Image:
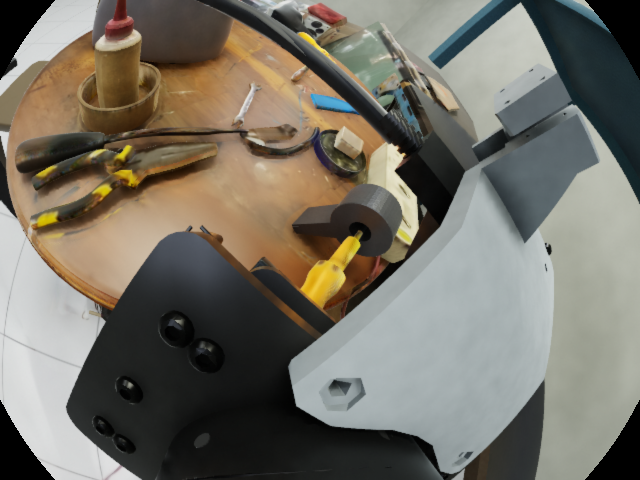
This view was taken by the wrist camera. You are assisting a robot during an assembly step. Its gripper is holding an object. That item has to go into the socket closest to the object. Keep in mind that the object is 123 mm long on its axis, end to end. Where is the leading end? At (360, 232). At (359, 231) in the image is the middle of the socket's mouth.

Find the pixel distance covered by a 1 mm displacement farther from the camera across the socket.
1.0

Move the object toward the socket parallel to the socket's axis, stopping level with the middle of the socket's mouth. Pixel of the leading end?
(360, 232)

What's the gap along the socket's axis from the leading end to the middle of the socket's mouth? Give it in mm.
0 mm

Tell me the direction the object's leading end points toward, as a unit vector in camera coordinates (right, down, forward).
[0.54, -0.64, 0.55]

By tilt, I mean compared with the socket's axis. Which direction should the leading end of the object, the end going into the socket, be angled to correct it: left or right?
left

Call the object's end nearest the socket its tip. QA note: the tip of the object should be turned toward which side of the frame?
Left

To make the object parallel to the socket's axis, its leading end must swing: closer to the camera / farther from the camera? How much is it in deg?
4° farther

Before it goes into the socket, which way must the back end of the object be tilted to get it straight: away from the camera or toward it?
The back end must be tilted 4° toward the camera.

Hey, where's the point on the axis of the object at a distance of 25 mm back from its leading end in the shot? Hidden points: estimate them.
(343, 256)
